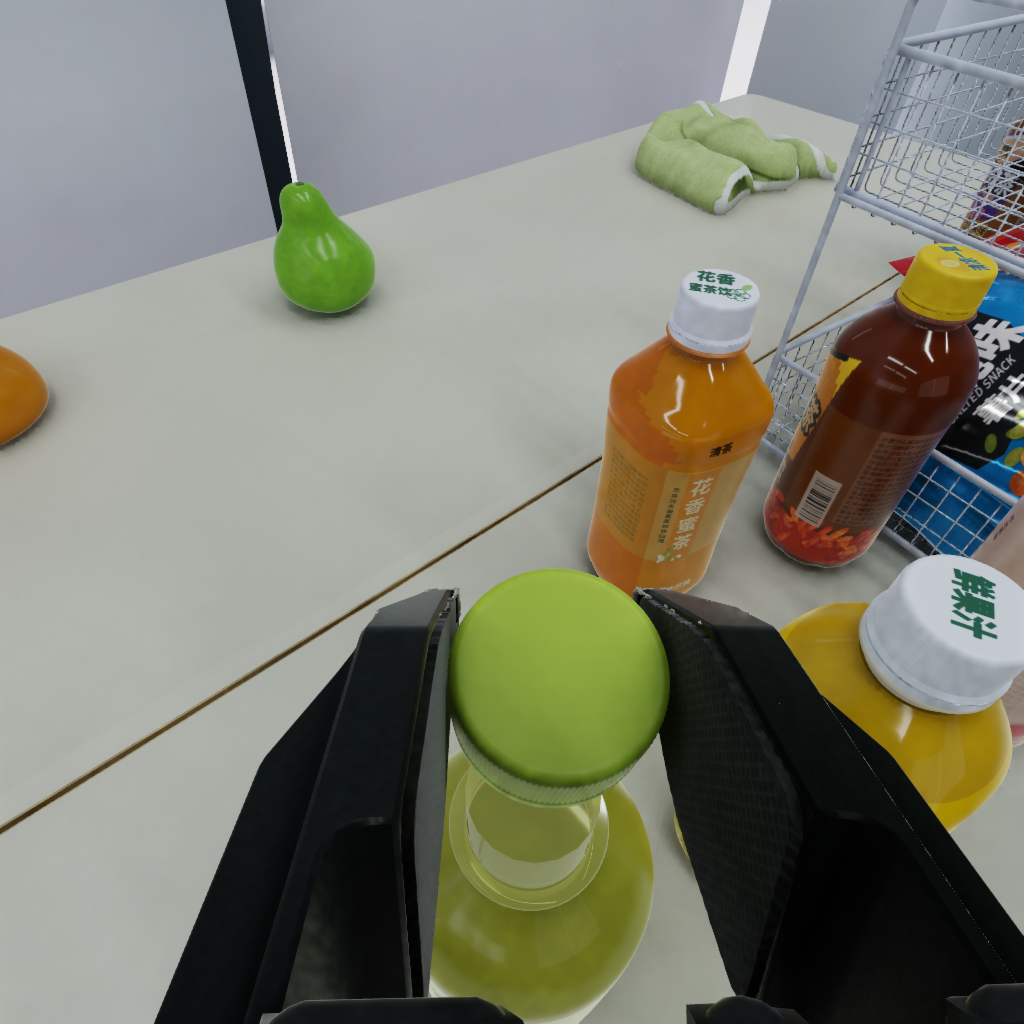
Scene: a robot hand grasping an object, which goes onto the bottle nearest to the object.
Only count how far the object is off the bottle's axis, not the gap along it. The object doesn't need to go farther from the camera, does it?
No, it doesn't.
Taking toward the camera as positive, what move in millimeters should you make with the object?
3.2 mm
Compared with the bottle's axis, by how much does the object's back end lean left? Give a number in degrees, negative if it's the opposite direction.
-2
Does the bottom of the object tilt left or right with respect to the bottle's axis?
Left
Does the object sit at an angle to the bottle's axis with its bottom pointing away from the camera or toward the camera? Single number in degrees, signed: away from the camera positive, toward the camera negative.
11
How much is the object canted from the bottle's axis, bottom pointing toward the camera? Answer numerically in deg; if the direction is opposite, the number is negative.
-11
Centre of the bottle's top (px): (533, 788)
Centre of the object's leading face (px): (549, 703)
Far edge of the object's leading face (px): (561, 613)
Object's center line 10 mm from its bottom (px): (554, 684)
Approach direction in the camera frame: [-0.02, 0.67, 0.74]
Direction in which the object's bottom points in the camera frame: [-0.03, 0.51, 0.86]
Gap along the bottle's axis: 26.8 mm
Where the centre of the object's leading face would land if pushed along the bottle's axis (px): (539, 771)
